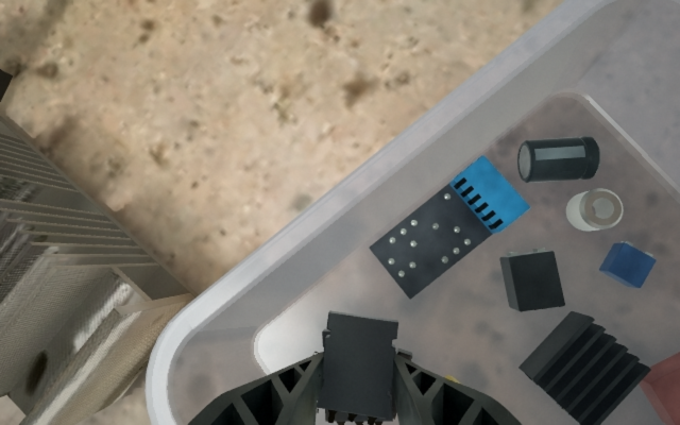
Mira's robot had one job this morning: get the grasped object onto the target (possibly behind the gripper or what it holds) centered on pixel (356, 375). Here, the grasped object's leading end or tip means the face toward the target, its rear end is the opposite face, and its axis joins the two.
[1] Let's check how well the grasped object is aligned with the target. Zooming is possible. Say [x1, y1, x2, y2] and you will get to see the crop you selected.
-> [220, 175, 470, 425]
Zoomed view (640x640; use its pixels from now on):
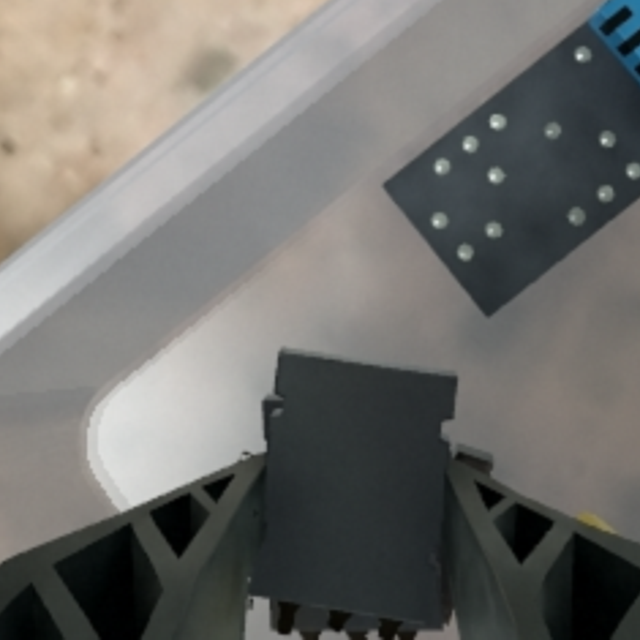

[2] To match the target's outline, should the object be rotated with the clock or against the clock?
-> against

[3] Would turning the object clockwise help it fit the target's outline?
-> No.

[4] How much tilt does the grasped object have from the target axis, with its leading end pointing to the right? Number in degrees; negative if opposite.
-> -1

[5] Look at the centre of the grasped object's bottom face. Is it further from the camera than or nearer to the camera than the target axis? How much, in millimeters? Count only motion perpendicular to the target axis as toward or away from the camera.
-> nearer, 5 mm

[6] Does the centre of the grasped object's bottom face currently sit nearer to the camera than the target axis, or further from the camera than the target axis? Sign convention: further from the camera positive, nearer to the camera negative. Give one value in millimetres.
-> -5

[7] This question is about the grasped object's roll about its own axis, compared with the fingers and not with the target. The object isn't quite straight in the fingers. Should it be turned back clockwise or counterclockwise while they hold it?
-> It should be turned back counterclockwise, 7 degrees.

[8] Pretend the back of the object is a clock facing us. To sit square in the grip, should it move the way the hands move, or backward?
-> It should move backward, 7°.

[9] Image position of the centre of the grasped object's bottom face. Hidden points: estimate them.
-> [354, 474]

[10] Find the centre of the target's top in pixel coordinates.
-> [350, 513]

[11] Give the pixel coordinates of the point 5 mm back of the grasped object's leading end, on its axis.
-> [353, 486]

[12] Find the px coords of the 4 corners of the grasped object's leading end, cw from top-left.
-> [283, 346], [455, 370], [429, 608], [253, 580]

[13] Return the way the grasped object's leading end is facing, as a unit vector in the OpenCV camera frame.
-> [0.08, 0.12, 0.99]

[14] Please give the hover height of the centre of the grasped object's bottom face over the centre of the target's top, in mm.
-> 3 mm

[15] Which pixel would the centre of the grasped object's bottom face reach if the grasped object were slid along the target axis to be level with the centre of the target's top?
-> [356, 467]

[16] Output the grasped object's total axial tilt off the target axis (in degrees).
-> 2 degrees
